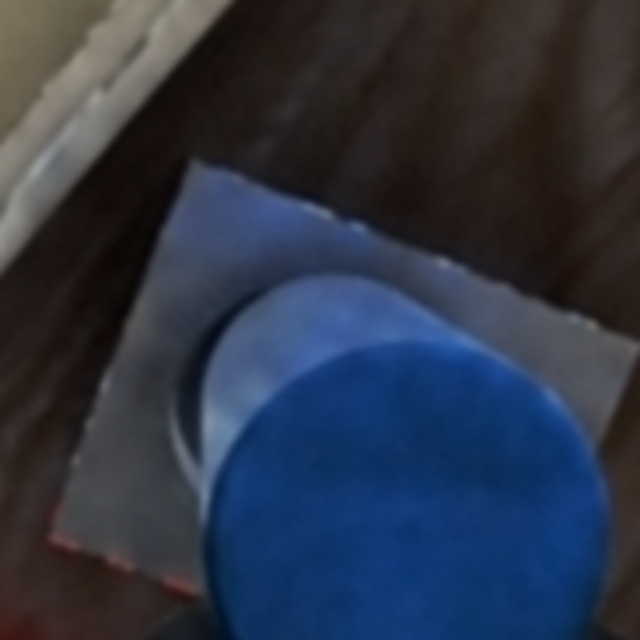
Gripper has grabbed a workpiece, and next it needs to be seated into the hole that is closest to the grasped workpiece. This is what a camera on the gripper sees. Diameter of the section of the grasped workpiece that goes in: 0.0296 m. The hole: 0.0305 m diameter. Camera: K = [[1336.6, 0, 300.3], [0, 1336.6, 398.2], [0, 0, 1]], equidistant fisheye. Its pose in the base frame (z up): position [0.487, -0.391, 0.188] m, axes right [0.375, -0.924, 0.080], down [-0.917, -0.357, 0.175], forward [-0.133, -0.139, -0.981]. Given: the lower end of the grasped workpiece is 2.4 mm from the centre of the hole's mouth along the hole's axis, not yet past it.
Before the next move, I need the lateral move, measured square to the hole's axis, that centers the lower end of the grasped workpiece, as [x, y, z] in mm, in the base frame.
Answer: [-2.9, 2.1, 0.0]
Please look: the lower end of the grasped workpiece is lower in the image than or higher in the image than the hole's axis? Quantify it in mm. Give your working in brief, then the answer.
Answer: Leading end at [332, 403], hole at [303, 416]
Gap along the axis ≈ 2.4 mm
Pushed straight in, it lands at [329, 400]
Its miss has a component of 16.0 px toward the top of the picture
Scale that way ≈ 8.53 px/mm
Offset = 16.0 / 8.53 = 1.9 mm
Answer: 1.9 mm higher
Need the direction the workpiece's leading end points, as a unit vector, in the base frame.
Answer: [-0.01, -0.01, -1.00]
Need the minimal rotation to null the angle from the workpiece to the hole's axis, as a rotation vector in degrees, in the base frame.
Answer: [0, 0, 0]
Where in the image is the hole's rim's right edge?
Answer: [434, 414]
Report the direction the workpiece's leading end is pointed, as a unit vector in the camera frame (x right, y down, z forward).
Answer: [-0.07, -0.16, 0.98]
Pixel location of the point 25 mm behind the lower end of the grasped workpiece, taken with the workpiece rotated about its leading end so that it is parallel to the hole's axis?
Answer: [358, 450]
